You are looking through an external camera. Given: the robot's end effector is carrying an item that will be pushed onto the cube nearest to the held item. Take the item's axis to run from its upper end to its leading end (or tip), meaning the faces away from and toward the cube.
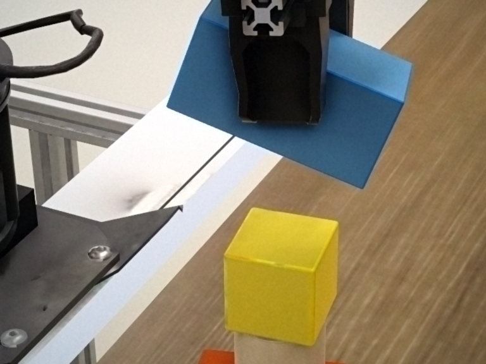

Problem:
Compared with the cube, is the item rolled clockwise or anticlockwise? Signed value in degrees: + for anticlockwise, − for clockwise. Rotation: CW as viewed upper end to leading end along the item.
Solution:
5
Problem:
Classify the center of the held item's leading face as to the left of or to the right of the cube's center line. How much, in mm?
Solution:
Left, 3 mm
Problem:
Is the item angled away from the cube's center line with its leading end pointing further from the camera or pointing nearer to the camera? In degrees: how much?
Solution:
Nearer, 1°
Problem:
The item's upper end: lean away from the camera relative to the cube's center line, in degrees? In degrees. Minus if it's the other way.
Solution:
1
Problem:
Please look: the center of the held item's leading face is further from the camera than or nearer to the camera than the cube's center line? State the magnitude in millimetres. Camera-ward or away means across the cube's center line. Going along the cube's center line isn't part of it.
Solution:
Nearer, 1 mm
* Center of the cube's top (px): (282, 237)
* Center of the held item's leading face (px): (273, 128)
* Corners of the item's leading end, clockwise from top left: (189, 69), (374, 147), (362, 191), (165, 107)
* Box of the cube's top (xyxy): [221, 205, 340, 271]
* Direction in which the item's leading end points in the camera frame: [-0.34, 0.81, 0.48]
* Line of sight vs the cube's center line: 56°
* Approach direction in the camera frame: [0.01, 0.85, 0.52]
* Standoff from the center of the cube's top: 39 mm
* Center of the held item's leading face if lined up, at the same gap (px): (282, 127)
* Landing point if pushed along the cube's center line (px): (273, 238)
